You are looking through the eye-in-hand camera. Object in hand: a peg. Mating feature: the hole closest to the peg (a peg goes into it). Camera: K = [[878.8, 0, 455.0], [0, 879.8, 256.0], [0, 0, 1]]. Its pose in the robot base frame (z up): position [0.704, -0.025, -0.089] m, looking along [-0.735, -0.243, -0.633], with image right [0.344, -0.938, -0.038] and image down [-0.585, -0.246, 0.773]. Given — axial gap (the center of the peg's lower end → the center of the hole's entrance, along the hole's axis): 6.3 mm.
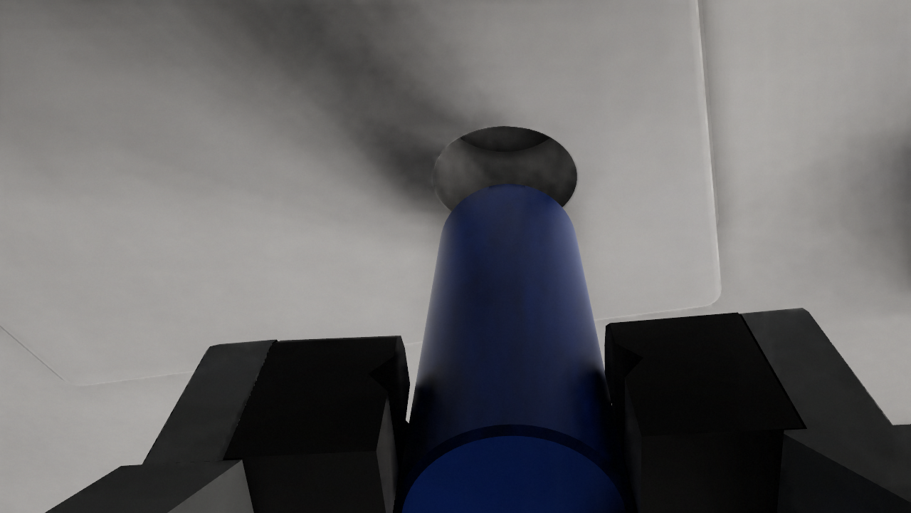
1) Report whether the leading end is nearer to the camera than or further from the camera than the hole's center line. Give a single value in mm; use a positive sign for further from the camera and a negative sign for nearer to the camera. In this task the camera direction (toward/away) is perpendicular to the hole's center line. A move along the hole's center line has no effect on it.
5
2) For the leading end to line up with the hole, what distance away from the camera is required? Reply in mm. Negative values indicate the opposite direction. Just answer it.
-5
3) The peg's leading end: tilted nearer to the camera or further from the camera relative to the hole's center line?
Further
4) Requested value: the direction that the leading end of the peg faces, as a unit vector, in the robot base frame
[-0.43, -0.17, -0.89]
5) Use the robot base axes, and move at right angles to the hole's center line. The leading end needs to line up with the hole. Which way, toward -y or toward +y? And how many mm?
+y, 2 mm
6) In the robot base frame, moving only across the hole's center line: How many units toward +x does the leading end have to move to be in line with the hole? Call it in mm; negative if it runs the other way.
4
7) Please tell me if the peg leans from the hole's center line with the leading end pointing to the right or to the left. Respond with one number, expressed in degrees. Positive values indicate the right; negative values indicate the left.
0
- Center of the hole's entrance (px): [504, 180]
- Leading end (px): [508, 247]
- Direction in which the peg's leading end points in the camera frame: [0.05, -0.39, 0.92]
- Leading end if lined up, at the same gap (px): [504, 220]
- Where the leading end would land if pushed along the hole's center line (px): [508, 208]
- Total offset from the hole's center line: 5 mm
